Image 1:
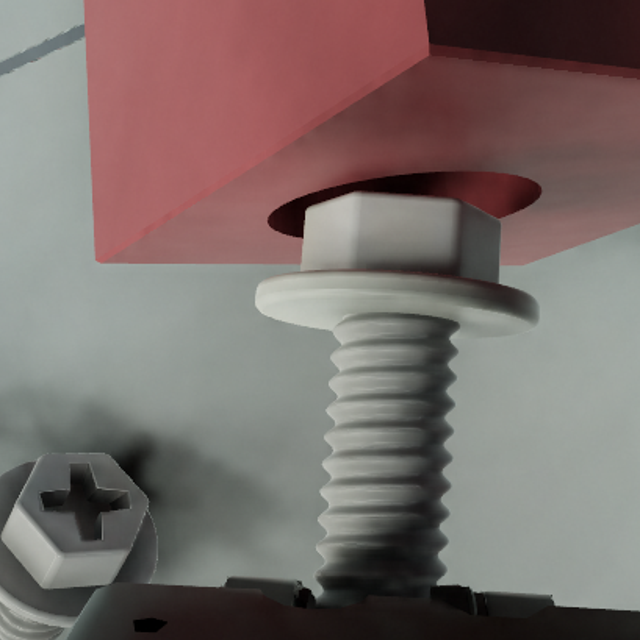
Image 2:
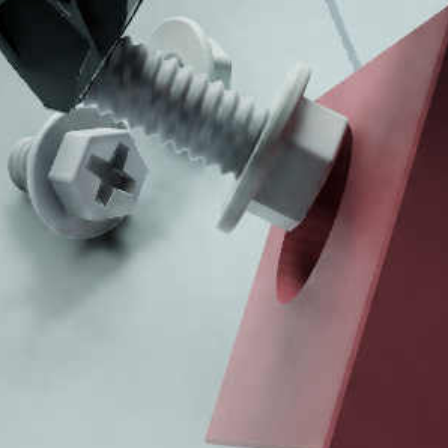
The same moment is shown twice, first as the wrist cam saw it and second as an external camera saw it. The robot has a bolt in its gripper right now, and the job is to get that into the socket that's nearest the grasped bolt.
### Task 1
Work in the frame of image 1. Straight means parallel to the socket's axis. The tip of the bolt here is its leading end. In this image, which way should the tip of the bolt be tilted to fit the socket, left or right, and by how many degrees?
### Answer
Left, 10 degrees
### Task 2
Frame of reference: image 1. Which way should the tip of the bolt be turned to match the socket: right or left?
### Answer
Left
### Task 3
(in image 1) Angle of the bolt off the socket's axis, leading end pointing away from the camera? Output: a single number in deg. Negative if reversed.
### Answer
0
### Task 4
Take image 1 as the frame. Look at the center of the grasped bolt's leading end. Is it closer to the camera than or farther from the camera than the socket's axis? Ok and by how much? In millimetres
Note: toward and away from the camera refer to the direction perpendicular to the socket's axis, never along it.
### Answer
closer, 9 mm
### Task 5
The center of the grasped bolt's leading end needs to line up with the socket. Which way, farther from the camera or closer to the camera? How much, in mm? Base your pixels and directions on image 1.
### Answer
farther, 9 mm
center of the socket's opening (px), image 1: (405, 209)
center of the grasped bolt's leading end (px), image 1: (404, 209)
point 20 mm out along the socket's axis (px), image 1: (423, 362)
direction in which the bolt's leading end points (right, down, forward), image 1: [0.06, -0.96, 0.27]
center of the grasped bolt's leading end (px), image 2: (321, 178)
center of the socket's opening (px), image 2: (312, 213)
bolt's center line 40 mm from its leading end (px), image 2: (125, 80)
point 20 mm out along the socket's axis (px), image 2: (213, 177)
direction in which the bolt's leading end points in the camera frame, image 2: [0.90, 0.44, 0.04]
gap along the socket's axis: 2 mm
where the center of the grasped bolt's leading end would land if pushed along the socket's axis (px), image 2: (332, 181)
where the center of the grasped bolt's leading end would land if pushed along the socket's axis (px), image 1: (402, 192)
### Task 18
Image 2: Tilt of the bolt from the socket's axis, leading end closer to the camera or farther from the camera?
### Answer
closer
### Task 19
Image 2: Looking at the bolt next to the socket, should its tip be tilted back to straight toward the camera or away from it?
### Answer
Its tip should be tilted back away from the camera.
